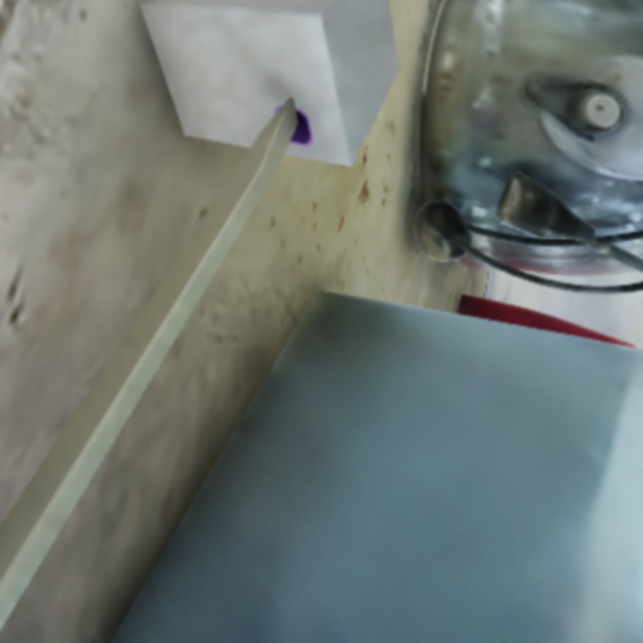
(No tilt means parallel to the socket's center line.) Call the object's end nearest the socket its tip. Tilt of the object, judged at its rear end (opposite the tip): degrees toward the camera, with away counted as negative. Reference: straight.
5°
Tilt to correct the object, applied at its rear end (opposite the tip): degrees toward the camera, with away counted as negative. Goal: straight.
-5°
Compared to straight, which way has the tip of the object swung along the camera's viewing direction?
Away from the camera
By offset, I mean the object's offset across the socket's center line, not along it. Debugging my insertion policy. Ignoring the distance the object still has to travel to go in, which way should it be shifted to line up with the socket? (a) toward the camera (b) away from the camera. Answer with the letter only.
b
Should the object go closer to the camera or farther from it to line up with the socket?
Farther
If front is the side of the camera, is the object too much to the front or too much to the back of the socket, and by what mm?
Too much to the front, 7 mm.
